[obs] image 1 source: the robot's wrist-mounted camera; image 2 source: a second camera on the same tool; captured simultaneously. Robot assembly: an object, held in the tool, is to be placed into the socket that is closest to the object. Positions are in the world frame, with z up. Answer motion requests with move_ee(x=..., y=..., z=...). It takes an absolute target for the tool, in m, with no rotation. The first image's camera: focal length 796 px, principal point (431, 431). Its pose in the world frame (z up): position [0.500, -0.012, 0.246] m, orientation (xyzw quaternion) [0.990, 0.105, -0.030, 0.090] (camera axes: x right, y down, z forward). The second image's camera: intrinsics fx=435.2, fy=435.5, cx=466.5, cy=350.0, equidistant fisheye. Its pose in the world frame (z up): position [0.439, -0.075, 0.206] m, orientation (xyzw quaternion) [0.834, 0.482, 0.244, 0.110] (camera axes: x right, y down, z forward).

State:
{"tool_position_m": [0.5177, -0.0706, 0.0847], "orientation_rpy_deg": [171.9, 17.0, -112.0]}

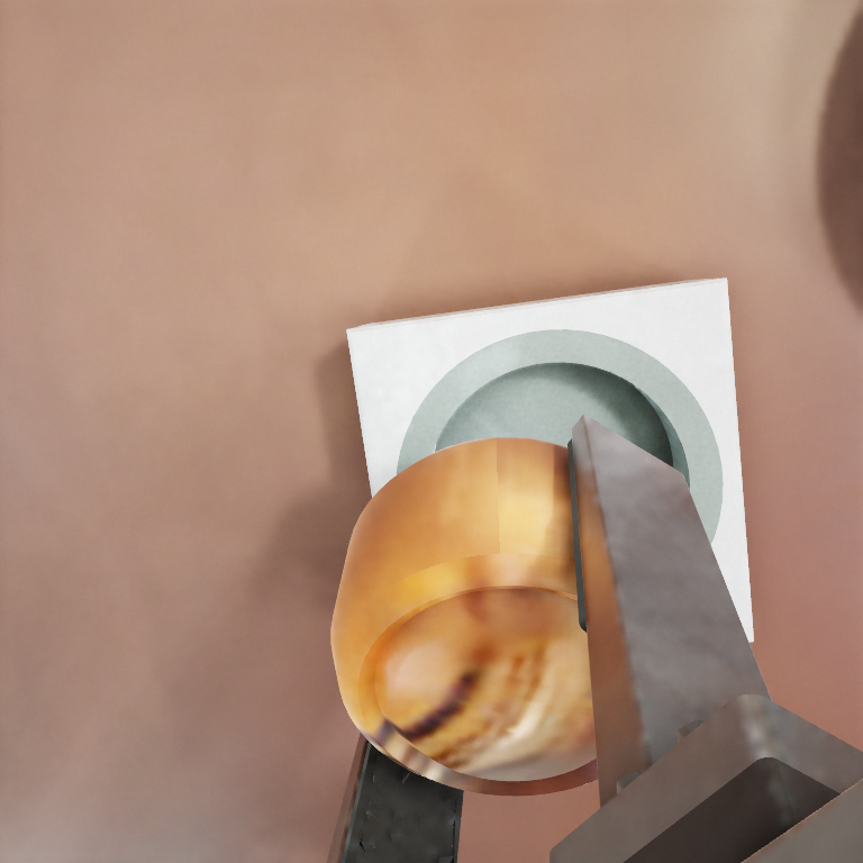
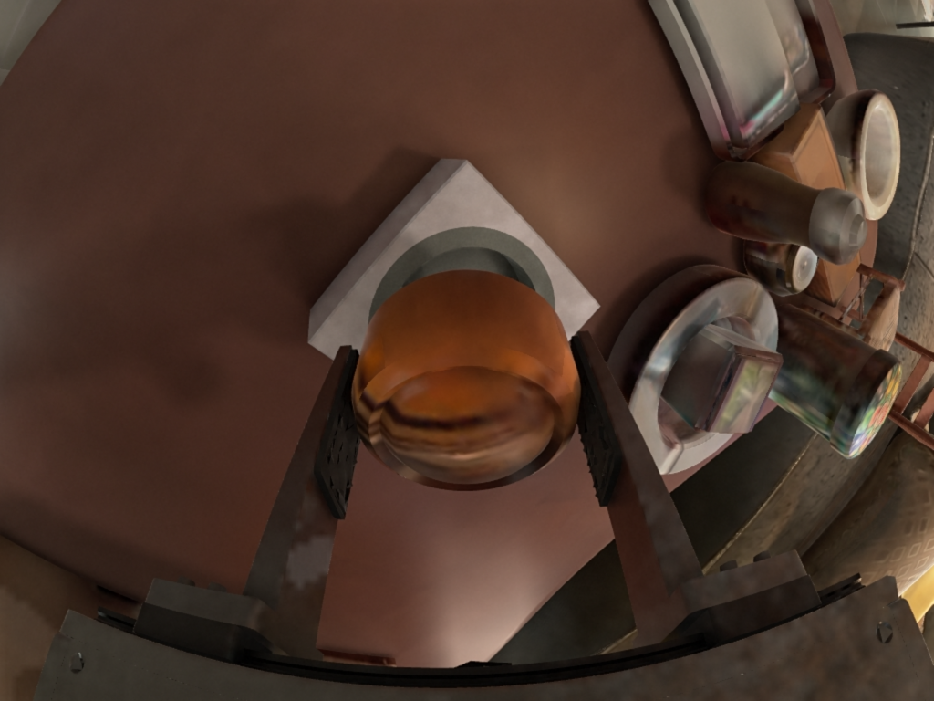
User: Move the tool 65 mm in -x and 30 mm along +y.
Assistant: move_ee(x=0.4527, y=-0.0406, z=0.0847)
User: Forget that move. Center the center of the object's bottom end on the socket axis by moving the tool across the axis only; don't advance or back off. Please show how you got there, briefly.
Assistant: Now at [0.5177, -0.0706, 0.0847]
Move by [0.0125, 0.0081, 0.0000]
x: 0.5177 + 0.0125 = 0.5302
y: -0.0706 + 0.0081 = -0.0625
z: 0.0847 + 0.0000 = 0.0847
=> move_ee(x=0.5302, y=-0.0625, z=0.0847)
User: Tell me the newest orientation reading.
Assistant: [171.9, 17.0, -112.0]
